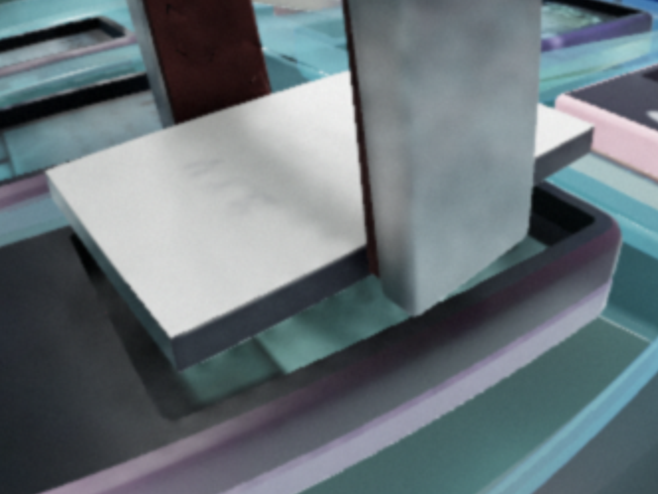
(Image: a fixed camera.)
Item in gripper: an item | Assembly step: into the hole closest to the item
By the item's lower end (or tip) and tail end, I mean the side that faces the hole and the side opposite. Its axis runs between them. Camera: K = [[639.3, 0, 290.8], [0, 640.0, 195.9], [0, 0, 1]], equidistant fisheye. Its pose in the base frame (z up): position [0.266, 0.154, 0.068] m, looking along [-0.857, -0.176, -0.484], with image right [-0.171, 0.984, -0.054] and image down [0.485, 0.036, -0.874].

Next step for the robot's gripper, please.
Roll the item 5.1° clockwise, as seen from its tail end. Then guide it straight in.

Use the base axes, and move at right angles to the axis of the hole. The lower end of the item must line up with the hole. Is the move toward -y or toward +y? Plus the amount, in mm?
+y, 0.4 mm

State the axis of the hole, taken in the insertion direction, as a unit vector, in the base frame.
[0.00, 0.00, -1.00]

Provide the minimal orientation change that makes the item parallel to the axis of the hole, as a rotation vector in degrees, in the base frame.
[0, -2, 0]

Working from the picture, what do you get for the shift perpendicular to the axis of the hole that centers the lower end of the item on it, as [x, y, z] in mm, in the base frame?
[-0.2, 0.4, 0.0]
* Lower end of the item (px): (329, 174)
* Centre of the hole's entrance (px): (334, 229)
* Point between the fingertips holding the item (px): (311, 170)
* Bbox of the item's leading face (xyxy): [51, 77, 591, 374]
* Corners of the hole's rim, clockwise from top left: (66, 233), (420, 126), (602, 220), (162, 428)
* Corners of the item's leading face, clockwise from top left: (51, 198), (401, 77), (591, 153), (179, 374)
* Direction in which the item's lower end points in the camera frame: [0.07, 0.86, 0.51]
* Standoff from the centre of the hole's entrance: 9.0 mm
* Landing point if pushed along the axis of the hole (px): (331, 230)
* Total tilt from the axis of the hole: 1.8°
